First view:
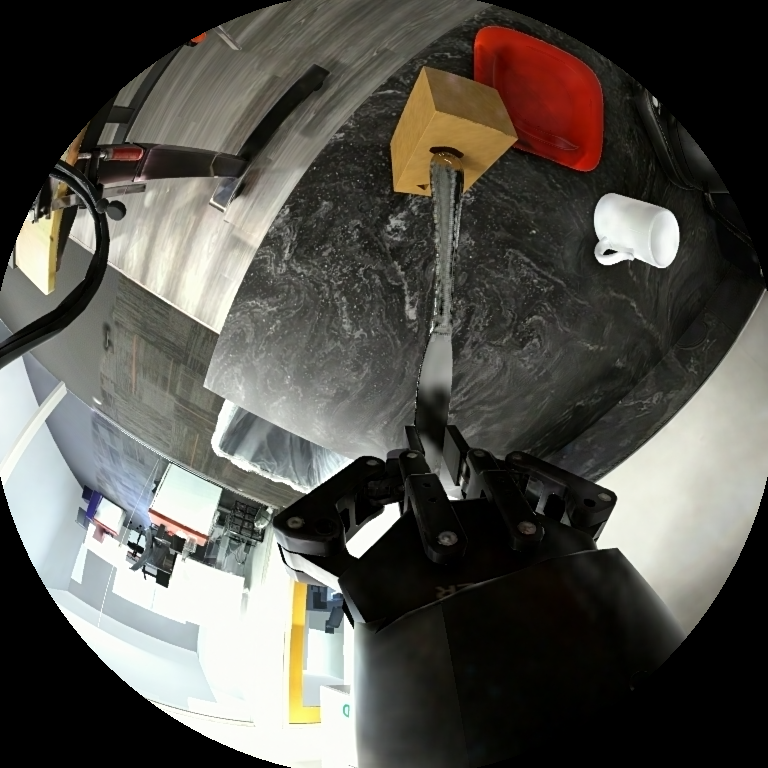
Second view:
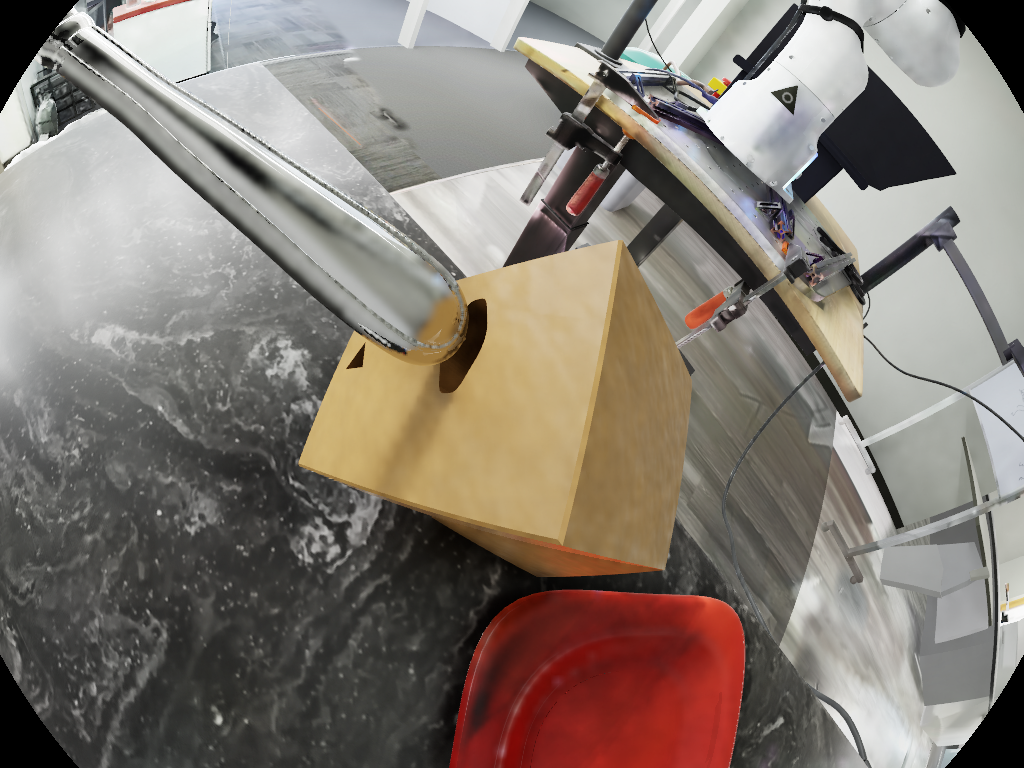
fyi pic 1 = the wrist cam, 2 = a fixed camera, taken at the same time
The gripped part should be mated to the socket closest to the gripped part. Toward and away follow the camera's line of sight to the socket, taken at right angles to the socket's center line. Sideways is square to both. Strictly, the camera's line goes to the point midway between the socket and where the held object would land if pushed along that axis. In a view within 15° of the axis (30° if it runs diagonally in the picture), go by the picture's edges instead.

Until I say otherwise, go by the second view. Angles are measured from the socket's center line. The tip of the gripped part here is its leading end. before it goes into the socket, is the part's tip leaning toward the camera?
yes
